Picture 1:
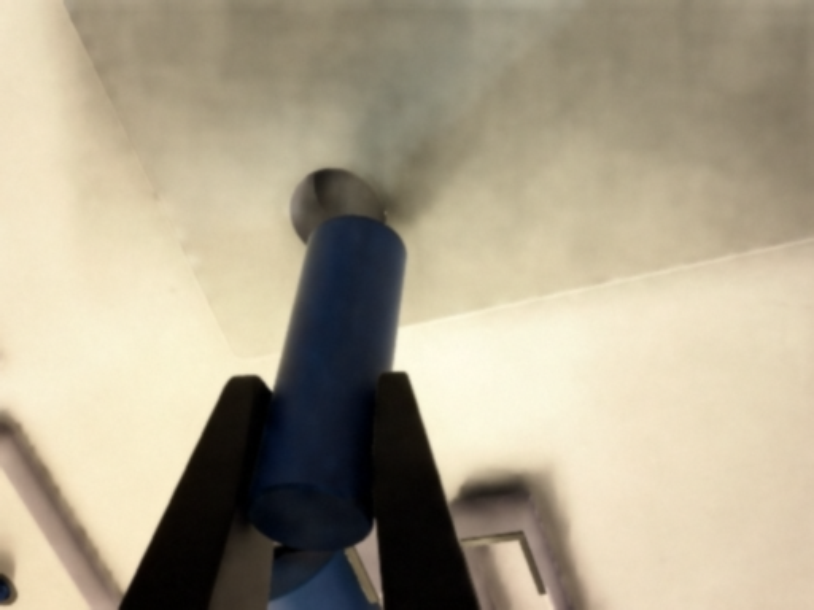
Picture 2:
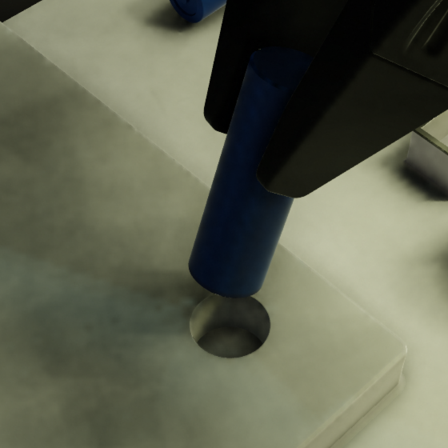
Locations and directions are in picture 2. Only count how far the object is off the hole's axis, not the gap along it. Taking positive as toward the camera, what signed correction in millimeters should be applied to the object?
+6.1 mm
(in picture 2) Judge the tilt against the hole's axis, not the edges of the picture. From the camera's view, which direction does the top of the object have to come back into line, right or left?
Left
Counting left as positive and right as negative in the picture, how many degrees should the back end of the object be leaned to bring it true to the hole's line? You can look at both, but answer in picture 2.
14°
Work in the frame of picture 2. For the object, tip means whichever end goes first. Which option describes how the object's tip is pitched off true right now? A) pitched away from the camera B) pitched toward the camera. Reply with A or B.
B
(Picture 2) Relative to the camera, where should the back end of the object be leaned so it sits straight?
Toward the camera
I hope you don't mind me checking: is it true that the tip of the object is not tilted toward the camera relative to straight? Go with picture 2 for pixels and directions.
No
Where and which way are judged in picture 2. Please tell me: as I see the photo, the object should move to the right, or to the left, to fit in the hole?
To the right
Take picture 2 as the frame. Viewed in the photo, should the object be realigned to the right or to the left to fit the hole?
Right
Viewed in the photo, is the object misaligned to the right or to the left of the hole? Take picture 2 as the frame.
Left
